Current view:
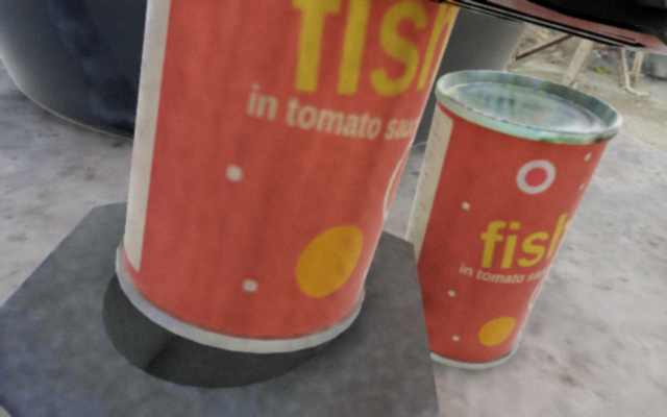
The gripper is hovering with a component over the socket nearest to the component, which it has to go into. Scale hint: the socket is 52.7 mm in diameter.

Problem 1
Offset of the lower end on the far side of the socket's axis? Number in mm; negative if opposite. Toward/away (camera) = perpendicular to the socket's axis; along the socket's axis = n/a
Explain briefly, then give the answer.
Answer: Lower end at (247, 268), socket at (231, 286)
Gap along the axis ≈ 7.8 mm
Pushed straight in, it lands at (247, 295)
Its miss has a component of 9.4 px toward the camera
Scale that way ≈ 3.09 px/mm
Offset = 9.4 / 3.09 = 3.0 mm
Final answer: -3.0
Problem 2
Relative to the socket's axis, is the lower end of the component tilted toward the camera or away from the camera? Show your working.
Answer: If it were straight, the component would be seen about 50° from end-on
It's seen about 58° from end-on
Its tail end leans 58 - 50 = 8° away from the camera, so its lower end points toward the camera
Final answer: toward
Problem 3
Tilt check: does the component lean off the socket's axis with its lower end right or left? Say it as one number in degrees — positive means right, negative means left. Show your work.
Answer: Lower end at (247, 268)
50 mm back along its center line: (301, 24)
If it were straight, that would be at (247, 20)
The difference has a component of 57.3 px right
At about 6.18 px/mm, that's 57.3 / 6.18 = 9.3 mm
Its tail end leans asin(9.3 / 50) = 11° that way, so its lower end points left
Final answer: -11
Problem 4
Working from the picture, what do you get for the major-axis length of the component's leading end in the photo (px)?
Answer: 249 px
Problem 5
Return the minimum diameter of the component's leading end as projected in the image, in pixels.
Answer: 137 px
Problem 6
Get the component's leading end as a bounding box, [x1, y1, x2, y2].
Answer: [116, 212, 361, 354]
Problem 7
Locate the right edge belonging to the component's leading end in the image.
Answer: (358, 281)
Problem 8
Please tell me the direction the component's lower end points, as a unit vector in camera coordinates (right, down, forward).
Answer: [-0.26, 0.88, 0.39]
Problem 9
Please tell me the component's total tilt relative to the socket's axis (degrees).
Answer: 13°
